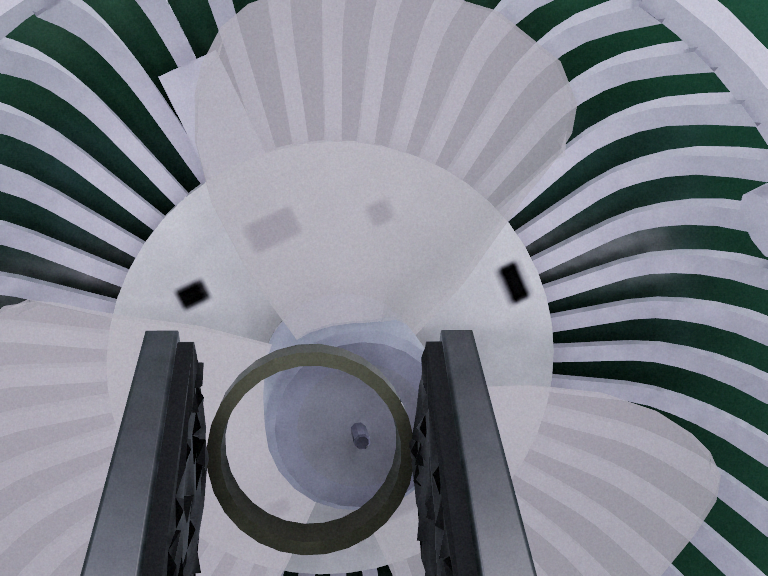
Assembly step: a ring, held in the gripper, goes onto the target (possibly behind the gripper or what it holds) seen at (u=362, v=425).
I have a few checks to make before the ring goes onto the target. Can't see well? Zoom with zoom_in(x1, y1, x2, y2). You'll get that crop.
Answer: zoom_in(120, 136, 560, 576)
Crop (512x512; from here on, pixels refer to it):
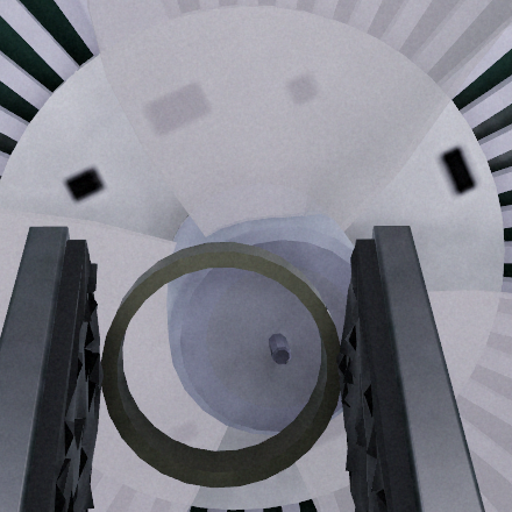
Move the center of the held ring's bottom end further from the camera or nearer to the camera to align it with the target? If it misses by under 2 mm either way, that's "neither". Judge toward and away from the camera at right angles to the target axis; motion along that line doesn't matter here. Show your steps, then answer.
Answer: Leading end at (222, 354), target at (281, 337)
Gap along the axis ≈ 10.9 mm
Pushed straight on, it lands at (217, 325)
Its miss has a component of 28.9 px nearer to the camera
Scale that way ≈ 6.97 px/mm
Offset = 28.9 / 6.97 = 4.1 mm
So: Further
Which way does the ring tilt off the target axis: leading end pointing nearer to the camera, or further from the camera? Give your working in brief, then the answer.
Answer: Leading end at (222, 354)
10 mm back along its center line: (222, 377)
If it were straight, that would be at (228, 385)
The difference has a component of 9.8 px nearer to the camera
At about 8.08 px/mm, that's 9.8 / 8.08 = 1.2 mm
Its back end leans asin(1.2 / 10) = 7° that way, so its leading end points further from the camera
So: Further
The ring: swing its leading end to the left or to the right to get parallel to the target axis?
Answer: Left
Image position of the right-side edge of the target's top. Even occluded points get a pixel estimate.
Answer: (384, 308)
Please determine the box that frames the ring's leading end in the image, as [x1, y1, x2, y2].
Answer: [107, 241, 336, 465]
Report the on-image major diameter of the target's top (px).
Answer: 214
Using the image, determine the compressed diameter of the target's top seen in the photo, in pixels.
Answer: 198
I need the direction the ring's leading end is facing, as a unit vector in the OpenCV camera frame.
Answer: [-0.08, -0.09, 0.99]
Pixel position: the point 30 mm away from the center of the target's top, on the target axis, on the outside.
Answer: (315, 432)
